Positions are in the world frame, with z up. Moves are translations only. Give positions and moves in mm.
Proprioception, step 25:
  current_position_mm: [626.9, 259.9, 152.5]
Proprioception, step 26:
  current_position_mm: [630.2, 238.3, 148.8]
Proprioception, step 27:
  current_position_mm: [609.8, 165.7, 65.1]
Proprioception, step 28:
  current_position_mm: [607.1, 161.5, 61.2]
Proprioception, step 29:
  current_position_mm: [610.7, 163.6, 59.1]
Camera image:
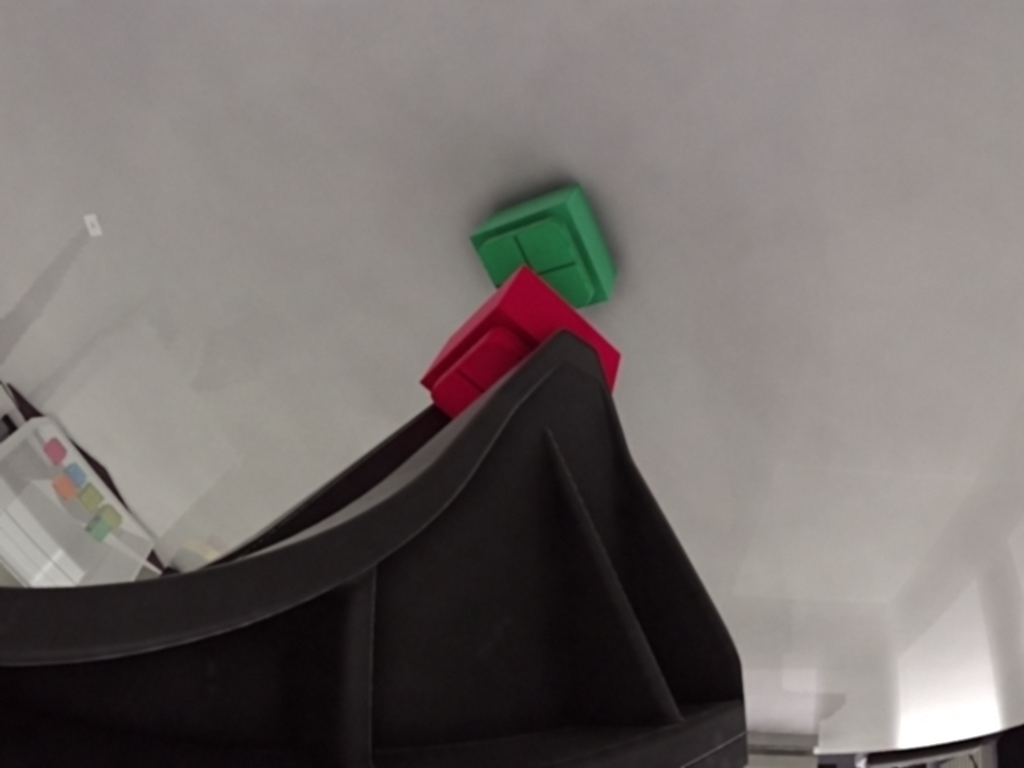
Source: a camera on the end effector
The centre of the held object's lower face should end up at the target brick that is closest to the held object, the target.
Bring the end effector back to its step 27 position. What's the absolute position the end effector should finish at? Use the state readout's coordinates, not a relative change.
[609.8, 165.7, 65.1]
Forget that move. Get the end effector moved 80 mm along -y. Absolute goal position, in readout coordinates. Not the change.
[610.7, 83.6, 59.1]
